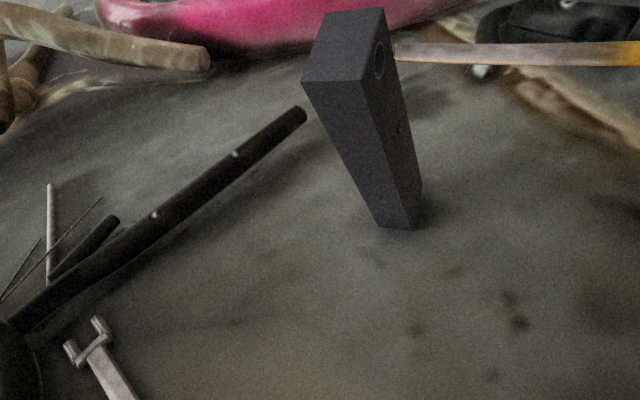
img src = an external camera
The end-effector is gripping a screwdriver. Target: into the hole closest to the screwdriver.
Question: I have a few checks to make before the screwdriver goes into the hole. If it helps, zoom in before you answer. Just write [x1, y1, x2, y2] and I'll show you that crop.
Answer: [360, 0, 480, 120]
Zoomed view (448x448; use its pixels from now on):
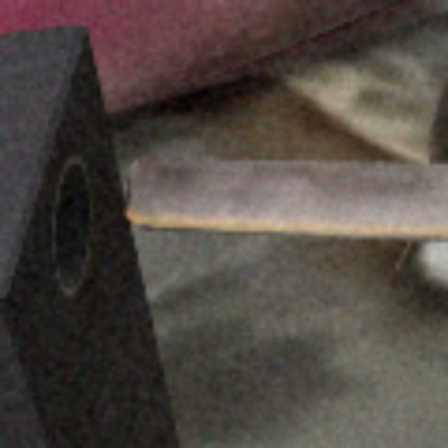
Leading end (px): (125, 192)
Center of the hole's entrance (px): (73, 226)
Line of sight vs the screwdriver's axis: 85°
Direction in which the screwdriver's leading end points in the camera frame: [-0.96, -0.13, 0.24]
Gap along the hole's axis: 3.8 mm
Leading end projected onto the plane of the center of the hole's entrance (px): (72, 195)
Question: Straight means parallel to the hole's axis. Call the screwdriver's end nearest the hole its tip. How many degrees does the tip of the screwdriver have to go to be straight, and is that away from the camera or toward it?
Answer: 10°, away from the camera
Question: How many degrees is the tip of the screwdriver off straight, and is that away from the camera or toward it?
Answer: 10°, toward the camera
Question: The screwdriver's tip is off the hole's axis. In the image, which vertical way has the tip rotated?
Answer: Up
